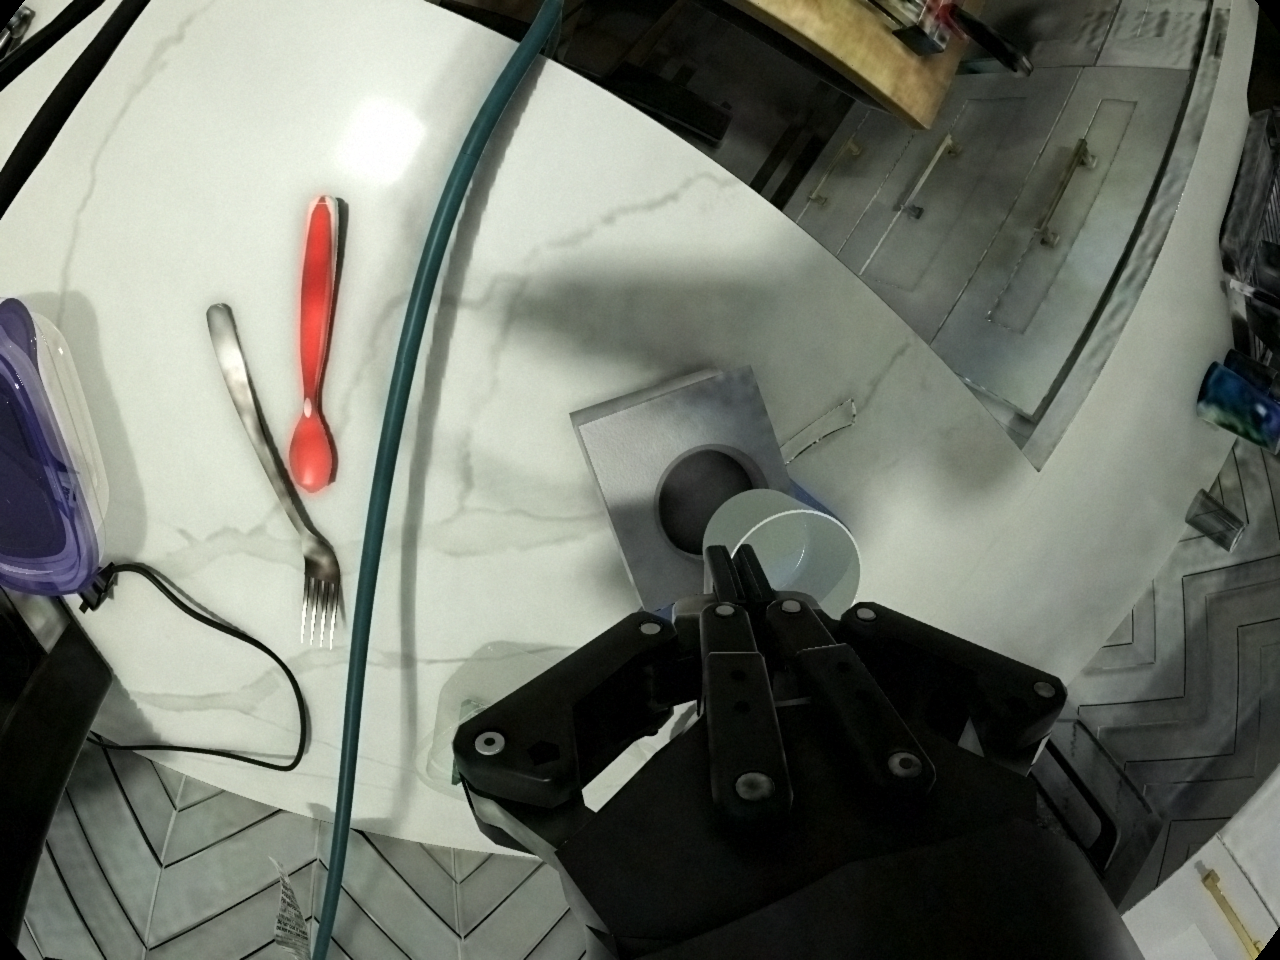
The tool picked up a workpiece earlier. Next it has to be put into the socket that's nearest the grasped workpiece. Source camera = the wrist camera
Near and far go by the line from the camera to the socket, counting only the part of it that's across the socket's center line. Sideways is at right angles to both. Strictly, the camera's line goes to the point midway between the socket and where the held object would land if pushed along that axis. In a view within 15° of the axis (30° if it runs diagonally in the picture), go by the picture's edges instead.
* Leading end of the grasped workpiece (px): [757, 543]
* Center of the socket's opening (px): [714, 505]
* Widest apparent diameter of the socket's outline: 113 px
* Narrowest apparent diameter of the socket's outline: 107 px
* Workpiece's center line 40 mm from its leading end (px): [788, 575]
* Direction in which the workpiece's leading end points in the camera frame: [-0.05, -0.15, 0.99]
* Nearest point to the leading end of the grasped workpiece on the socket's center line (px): [724, 508]
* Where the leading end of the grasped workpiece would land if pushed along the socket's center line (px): [745, 538]
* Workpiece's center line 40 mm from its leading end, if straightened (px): [799, 561]

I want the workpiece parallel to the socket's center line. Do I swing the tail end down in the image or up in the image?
Up

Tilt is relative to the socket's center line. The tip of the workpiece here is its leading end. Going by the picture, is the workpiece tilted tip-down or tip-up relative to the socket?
tip-up

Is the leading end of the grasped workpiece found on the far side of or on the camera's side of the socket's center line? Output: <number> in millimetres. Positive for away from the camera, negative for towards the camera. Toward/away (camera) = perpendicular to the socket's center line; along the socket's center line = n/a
18.3

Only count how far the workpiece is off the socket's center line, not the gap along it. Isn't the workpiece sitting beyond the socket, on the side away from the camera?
Yes

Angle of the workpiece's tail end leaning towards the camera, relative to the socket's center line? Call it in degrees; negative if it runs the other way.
2.9
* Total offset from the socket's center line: 20.1 mm
